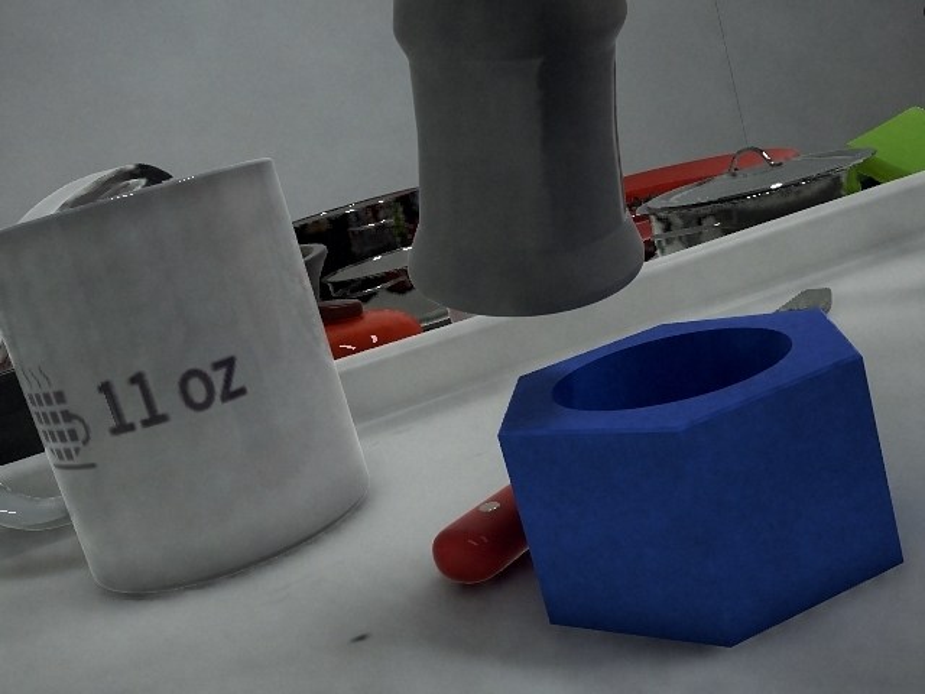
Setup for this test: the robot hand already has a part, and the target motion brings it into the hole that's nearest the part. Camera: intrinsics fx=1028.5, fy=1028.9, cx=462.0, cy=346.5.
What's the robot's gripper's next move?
Tilt the part's back end 11° to the left and 17° further from the camera, pivoting on its leading end. Move the part 21 mm to the right and 4 mm nearer to the camera. Then push it straight in.
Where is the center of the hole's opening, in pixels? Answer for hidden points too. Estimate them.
(668, 366)
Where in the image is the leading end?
(525, 263)
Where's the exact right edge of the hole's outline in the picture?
(789, 336)
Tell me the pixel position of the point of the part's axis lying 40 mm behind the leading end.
(511, 49)
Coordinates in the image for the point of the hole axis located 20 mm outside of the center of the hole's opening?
(643, 263)
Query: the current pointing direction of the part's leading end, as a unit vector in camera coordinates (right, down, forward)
[0.09, 0.86, 0.49]
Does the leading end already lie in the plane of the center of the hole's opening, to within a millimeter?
no
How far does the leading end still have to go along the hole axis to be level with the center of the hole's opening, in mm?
25 mm
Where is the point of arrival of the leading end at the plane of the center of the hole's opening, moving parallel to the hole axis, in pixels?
(558, 386)
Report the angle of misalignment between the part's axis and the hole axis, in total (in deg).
20°
